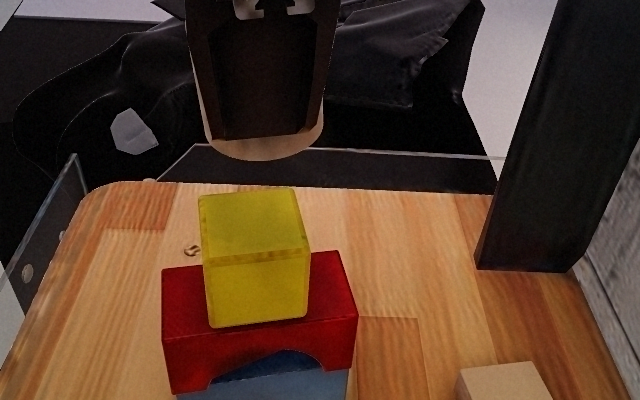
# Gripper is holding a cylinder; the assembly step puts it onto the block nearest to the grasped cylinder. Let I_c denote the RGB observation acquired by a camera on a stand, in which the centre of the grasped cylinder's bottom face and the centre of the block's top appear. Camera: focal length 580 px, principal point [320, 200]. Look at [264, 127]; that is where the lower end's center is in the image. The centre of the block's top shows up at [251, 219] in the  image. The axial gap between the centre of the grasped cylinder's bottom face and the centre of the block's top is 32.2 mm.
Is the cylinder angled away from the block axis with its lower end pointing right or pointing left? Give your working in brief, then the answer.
Lower end at [264, 127]
10 mm back along its center line: [260, 91]
If it were straight, that would be at [263, 91]
The difference has a component of 3.1 px left
At about 4.25 px/mm, that's 3.1 / 4.25 = 0.7 mm
Its back end leans asin(0.7 / 10) = 4° that way, so its lower end points right
So: right
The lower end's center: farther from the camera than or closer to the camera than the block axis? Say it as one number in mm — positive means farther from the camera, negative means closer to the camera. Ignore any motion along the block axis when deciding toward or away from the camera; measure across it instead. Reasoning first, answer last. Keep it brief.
Lower end at [264, 127], block at [251, 219]
Gap along the axis ≈ 32.2 mm
Pushed straight on, it lands at [266, 223]
Its miss has a component of 4.2 px closer to the camera
Scale that way ≈ 2.37 px/mm
Offset = 4.2 / 2.37 = 1.8 mm
So: -1.8
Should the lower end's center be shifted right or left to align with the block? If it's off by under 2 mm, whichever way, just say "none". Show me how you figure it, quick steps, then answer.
Lower end at [264, 127], block at [251, 219]
Gap along the axis ≈ 32.2 mm
Pushed straight on, it lands at [266, 223]
Its miss has a component of 14.8 px right
Scale that way ≈ 3.54 px/mm
Offset = 14.8 / 3.54 = 4.2 mm
So: left
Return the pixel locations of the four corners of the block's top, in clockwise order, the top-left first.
[197, 193], [292, 183], [311, 248], [203, 262]
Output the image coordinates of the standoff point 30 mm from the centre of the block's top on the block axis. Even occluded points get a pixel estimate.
[248, 131]
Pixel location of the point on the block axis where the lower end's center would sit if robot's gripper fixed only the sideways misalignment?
[247, 123]
